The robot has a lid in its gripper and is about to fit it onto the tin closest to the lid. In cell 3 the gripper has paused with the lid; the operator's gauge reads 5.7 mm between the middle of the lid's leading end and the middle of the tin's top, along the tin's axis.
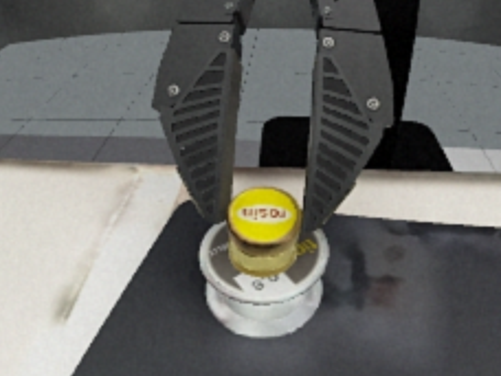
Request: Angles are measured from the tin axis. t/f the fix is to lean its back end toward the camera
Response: false
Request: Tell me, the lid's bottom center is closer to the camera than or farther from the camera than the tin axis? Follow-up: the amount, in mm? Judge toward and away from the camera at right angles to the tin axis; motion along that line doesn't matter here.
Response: closer, 0.4 mm
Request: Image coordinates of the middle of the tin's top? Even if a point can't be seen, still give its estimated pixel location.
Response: [262, 233]
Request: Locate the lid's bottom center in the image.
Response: [264, 225]
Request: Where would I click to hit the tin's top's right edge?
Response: [295, 233]
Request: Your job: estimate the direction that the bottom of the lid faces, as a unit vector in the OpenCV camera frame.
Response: [0.04, 0.70, 0.72]
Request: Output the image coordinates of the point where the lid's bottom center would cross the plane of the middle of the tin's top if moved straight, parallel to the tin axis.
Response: [264, 234]
